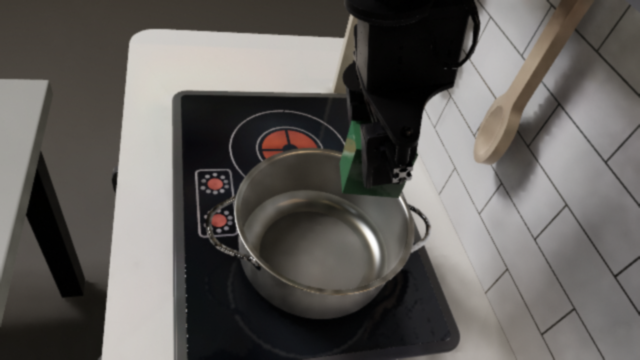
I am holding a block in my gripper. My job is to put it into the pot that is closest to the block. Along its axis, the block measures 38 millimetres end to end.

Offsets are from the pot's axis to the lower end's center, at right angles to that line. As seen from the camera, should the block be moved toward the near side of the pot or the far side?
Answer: near
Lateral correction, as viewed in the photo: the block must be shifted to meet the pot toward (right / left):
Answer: Left
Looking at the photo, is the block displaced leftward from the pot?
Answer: No
